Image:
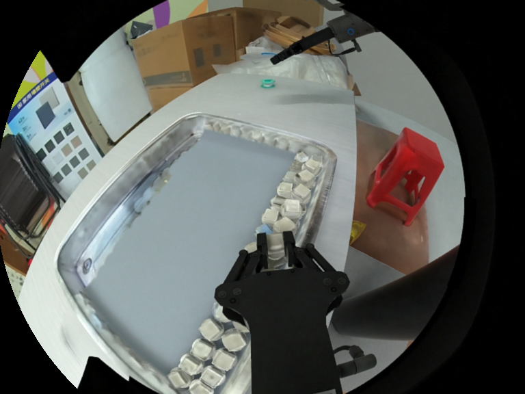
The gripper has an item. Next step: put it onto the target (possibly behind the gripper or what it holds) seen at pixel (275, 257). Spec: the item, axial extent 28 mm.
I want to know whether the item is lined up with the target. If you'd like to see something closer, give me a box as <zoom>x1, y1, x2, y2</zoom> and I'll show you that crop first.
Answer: <zoom>230, 220, 330, 320</zoom>
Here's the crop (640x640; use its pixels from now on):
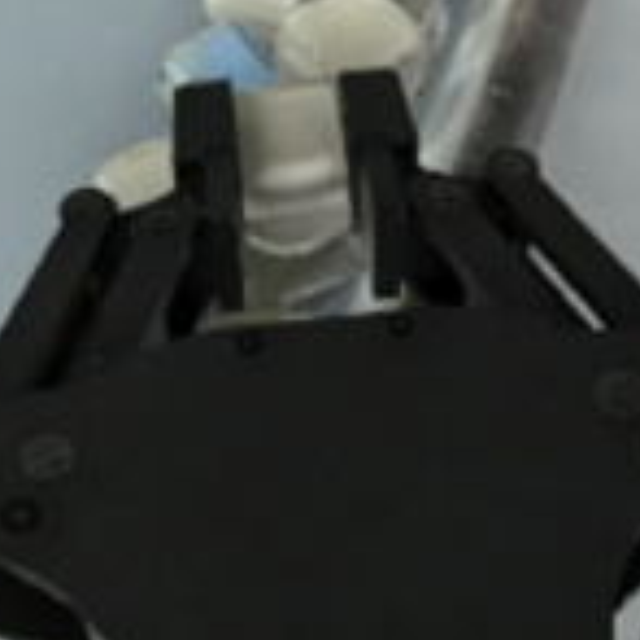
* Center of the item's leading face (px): (285, 203)
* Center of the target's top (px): (291, 235)
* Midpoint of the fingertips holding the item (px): (285, 97)
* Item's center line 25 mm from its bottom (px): (288, 143)
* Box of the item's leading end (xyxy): [228, 150, 343, 257]
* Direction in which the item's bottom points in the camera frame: [0.04, 0.62, 0.78]
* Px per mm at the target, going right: 5.7
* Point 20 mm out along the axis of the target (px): (297, 196)
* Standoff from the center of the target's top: 10.2 mm
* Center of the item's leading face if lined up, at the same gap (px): (294, 216)
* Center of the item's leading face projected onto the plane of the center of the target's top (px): (283, 222)
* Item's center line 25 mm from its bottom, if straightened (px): (291, 146)
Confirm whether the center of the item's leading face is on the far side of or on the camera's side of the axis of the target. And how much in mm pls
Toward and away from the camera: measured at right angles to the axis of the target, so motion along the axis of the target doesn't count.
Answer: Far side, 2.3 mm
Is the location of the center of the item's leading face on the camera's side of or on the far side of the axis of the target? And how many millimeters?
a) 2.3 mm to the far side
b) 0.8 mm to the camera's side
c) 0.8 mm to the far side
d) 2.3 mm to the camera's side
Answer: a
